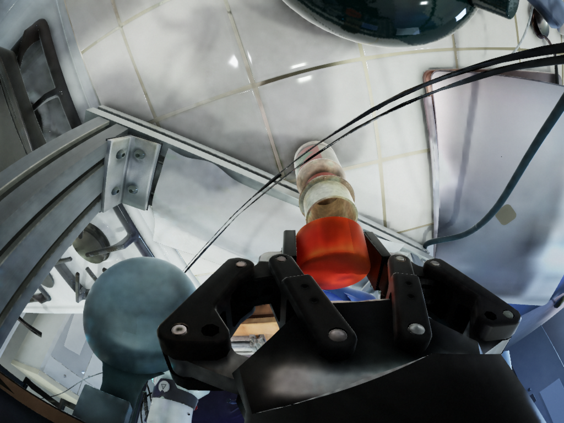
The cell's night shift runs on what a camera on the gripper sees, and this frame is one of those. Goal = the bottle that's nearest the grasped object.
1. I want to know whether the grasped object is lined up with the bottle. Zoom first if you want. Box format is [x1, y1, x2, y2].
[250, 160, 400, 310]
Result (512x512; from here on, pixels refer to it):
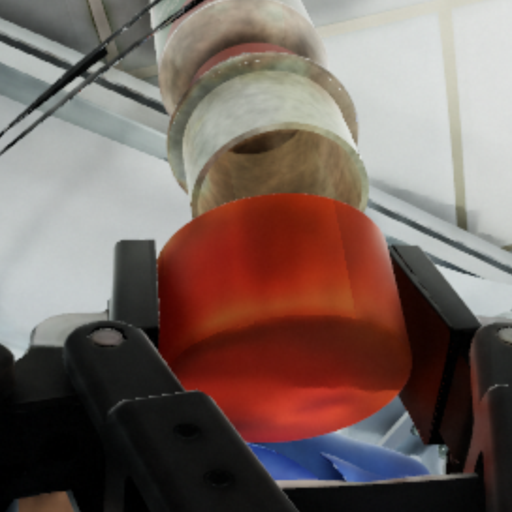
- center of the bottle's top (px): (281, 201)
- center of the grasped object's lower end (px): (271, 270)
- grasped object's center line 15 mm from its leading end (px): (280, 339)
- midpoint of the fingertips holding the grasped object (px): (264, 285)
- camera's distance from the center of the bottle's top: 19.1 cm
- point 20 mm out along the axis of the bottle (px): (297, 260)
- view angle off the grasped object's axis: 54°
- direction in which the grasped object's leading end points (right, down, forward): [0.01, -0.73, 0.68]
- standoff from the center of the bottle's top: 27.2 mm
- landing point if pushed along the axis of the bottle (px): (251, 187)

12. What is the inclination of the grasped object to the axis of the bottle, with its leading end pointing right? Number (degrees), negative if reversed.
5

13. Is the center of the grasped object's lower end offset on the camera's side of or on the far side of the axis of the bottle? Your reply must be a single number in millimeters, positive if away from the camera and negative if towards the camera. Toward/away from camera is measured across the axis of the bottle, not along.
-5.4

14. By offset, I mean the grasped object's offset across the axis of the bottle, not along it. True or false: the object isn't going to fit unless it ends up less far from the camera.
False

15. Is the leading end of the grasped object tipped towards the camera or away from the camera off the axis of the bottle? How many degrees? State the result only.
13° towards

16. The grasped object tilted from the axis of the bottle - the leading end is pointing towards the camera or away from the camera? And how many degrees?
13° towards
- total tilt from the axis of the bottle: 14°
